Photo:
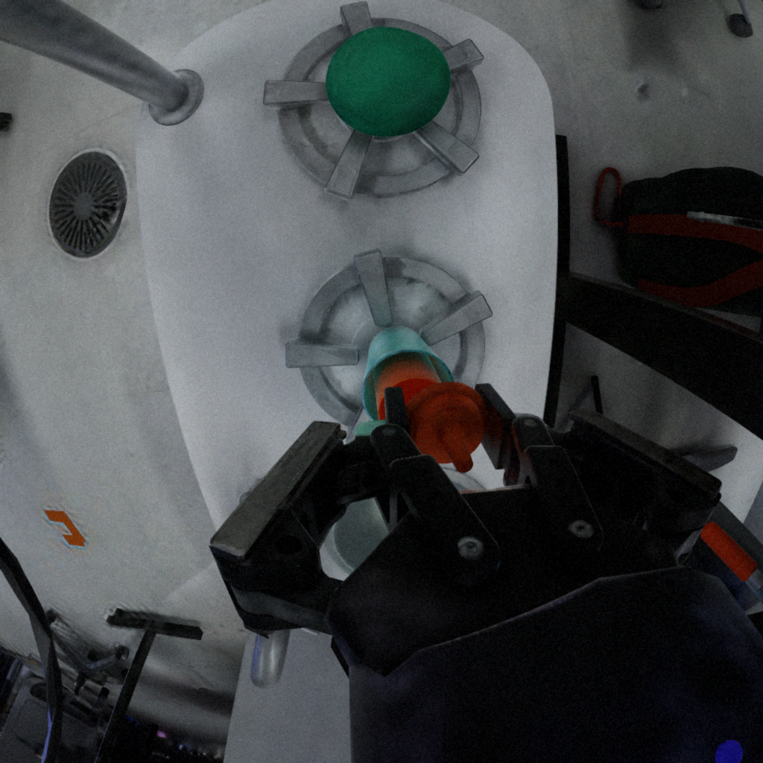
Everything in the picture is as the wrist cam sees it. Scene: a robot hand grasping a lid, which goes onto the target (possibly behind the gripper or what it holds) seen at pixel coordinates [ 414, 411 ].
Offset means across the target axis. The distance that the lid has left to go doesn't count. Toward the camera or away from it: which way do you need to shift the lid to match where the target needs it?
Away

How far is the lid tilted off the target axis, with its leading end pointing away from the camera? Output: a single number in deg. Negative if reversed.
-5

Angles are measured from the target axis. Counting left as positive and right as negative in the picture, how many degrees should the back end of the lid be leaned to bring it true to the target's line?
2°

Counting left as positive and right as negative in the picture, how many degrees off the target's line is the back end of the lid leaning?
-2°
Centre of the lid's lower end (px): [443, 420]
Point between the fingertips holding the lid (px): [436, 404]
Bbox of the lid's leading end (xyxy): [400, 381, 485, 455]
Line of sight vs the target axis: 28 degrees
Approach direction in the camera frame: [-0.05, -0.38, 0.92]
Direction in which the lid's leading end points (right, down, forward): [-0.11, -0.44, 0.89]
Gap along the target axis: 27.3 mm
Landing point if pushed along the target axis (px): [432, 393]
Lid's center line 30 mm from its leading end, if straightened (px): [460, 462]
